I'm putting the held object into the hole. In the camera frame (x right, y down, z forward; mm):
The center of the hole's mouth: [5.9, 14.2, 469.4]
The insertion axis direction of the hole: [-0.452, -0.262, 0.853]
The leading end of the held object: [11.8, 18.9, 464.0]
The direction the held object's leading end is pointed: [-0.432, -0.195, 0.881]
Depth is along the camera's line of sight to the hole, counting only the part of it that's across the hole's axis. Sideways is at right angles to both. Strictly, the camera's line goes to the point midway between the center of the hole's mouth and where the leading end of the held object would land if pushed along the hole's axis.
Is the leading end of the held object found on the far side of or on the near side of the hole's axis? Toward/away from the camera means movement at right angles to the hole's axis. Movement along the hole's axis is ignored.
far side
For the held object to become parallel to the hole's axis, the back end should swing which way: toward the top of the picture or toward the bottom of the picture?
down
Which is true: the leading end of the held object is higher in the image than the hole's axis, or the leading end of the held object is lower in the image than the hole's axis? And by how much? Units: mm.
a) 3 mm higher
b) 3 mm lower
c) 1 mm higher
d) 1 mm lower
d
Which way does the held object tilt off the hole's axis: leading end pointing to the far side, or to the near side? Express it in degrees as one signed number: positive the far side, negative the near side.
3
